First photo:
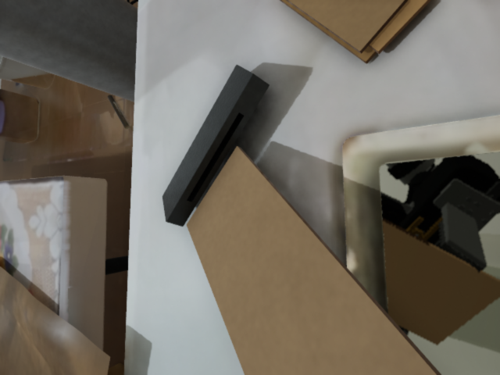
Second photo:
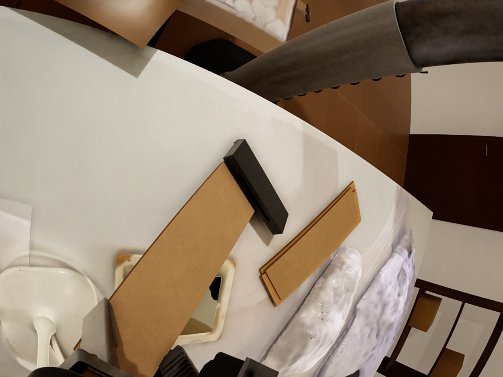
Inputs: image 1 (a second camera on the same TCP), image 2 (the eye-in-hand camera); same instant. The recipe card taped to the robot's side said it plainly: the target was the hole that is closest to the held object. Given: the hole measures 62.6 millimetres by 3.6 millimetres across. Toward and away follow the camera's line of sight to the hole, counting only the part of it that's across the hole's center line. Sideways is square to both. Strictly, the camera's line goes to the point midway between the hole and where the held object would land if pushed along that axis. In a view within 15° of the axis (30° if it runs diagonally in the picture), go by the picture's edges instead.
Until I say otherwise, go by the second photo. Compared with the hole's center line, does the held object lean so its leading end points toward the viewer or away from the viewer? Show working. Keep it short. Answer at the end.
Leading end at (238, 188)
50 mm back along its center line: (212, 225)
If it were straight, that would be at (217, 225)
The difference has a component of 3.0 px away from the viewer
At about 0.68 px/mm, that's 3.0 / 0.68 = 4.4 mm
Its rear end leans asin(4.4 / 50) = 5° that way, so its leading end points toward the viewer
Answer: toward
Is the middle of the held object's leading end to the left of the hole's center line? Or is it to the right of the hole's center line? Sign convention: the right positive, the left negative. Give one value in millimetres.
-18.4
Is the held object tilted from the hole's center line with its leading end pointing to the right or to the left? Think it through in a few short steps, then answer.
Leading end at (238, 188)
50 mm back along its center line: (212, 225)
If it were straight, that would be at (217, 225)
The difference has a component of 4.4 px to the left
At about 1.2 px/mm, that's 4.4 / 1.2 = 3.7 mm
Its rear end leans asin(3.7 / 50) = 4° that way, so its leading end points to the right
Answer: right
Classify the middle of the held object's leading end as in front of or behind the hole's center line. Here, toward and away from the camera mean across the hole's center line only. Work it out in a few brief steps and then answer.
The second photo: leading end at (238, 188), hole at (254, 199)
The first photo: leading end at (212, 187), hole at (214, 159)
Let g be the gap along the axis, d the offset away from the second photo's camera, and s the offset to the right in the second photo
s ≈ -18.4 mm
In the second photo it looks -2.9 mm out along the axis: 0.71 g + 0.7 d + 0.04 s = -2.9
In the first photo it looks -9.0 mm across the axis (right is positive): 0.96 d + 0.29 s = -9.0
Solving: g = 0.7 mm, d = -3.8 mm
Answer: in front
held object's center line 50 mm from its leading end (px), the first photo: (243, 242)
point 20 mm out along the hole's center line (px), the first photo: (222, 175)
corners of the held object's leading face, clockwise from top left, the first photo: (236, 145), (240, 147), (190, 225), (186, 224)
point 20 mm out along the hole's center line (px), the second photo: (247, 213)
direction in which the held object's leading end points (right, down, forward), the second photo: [0.42, -0.63, 0.66]
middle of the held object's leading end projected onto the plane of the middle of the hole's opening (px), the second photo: (239, 187)
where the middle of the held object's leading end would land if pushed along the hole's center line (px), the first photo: (212, 187)
